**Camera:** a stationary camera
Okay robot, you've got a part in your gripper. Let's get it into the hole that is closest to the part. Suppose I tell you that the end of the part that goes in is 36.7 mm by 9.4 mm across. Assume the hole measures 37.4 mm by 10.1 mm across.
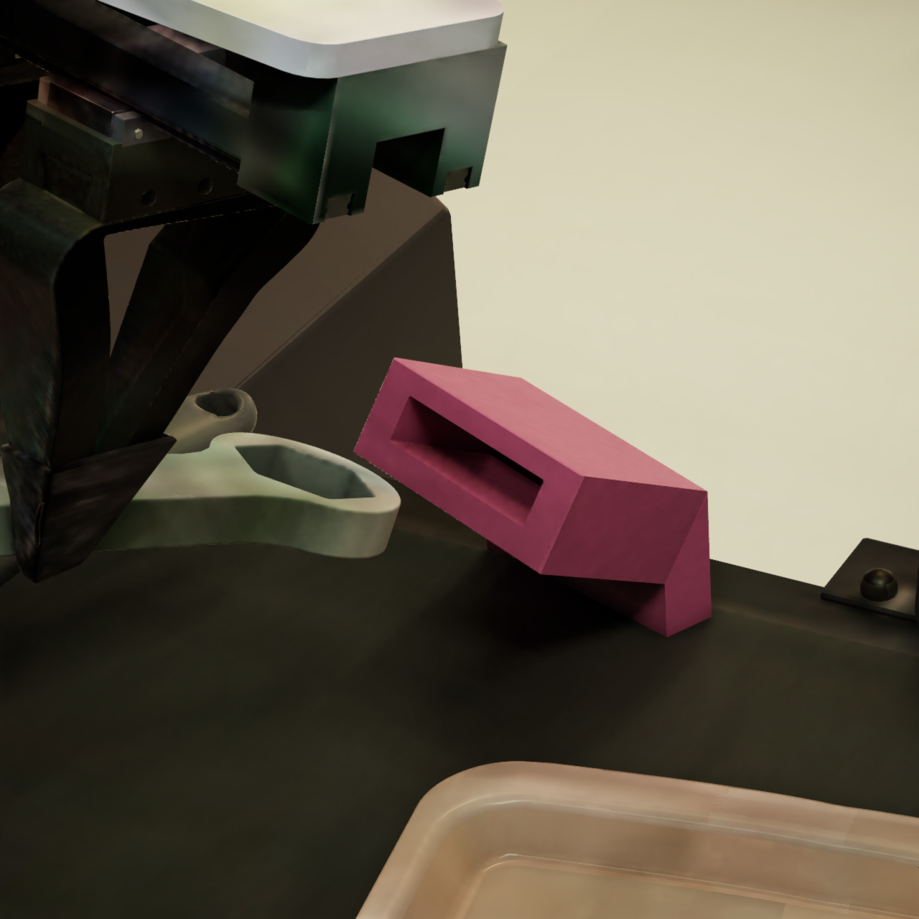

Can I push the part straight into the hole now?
No. Swing the part's back end 5 degrees up in the image, pivoting on its leading end. Roll it 3 degrees clockwise, as seen from its back end. Move the part 8.3 mm up in the image and 2.5 mm toward the camera. Then push it straight in.

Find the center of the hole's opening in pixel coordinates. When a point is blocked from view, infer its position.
(465,460)

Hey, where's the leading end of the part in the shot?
(361,492)

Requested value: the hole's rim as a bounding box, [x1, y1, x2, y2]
[389, 395, 544, 527]

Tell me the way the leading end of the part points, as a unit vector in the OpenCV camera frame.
[0.61, -0.01, 0.80]

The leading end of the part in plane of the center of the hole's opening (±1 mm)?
no

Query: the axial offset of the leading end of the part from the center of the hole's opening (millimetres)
27.7 mm

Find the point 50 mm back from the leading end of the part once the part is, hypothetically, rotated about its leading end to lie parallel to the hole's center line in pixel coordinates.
(183,473)

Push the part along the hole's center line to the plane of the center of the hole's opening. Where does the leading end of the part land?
(450,501)
